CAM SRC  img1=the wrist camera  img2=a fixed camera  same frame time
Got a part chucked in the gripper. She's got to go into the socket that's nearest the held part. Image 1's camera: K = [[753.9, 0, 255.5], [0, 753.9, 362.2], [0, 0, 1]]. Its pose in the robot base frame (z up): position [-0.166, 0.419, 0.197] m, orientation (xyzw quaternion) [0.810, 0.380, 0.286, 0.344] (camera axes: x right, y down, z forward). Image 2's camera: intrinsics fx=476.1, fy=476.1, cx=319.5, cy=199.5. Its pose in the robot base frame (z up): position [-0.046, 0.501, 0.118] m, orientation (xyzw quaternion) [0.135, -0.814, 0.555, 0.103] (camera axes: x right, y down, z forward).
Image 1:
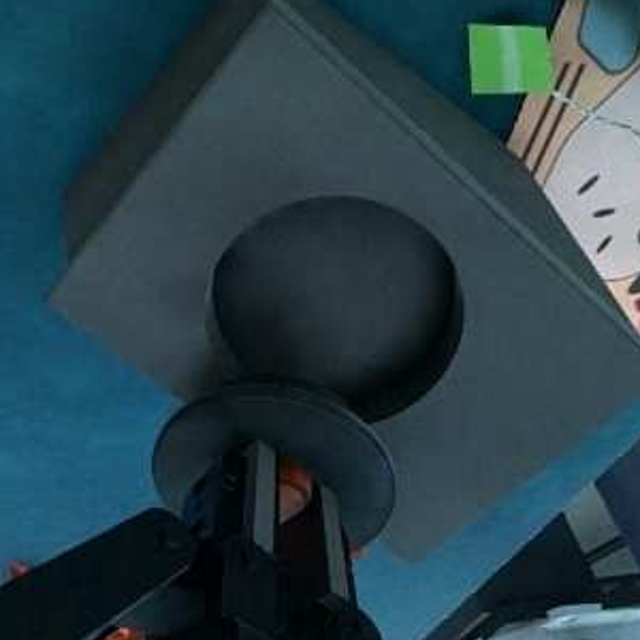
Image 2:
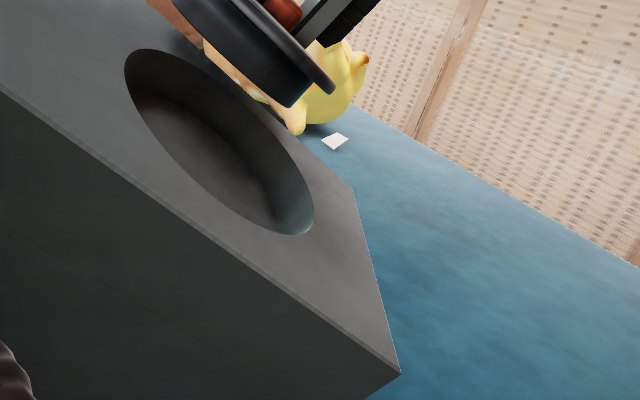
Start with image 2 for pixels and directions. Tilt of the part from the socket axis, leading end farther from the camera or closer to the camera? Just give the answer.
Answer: closer
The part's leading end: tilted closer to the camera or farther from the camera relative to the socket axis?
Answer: closer
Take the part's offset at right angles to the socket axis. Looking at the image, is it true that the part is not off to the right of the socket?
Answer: Yes
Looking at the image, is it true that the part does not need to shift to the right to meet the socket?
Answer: No
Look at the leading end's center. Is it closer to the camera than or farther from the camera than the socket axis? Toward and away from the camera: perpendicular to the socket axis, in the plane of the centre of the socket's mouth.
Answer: farther
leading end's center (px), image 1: (279, 445)
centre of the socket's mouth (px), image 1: (332, 322)
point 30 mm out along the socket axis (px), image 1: (334, 382)
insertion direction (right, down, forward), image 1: [0.08, -0.49, 0.87]
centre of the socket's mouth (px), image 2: (231, 139)
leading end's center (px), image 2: (233, 55)
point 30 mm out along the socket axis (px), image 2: (308, 62)
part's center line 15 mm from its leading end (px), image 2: (264, 19)
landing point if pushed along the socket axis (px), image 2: (214, 76)
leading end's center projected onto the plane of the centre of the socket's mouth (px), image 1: (280, 425)
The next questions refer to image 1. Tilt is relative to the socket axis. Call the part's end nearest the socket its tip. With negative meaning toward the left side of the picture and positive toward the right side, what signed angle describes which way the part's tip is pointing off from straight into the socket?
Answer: +5°
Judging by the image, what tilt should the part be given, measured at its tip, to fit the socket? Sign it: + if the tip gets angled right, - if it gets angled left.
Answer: -5°
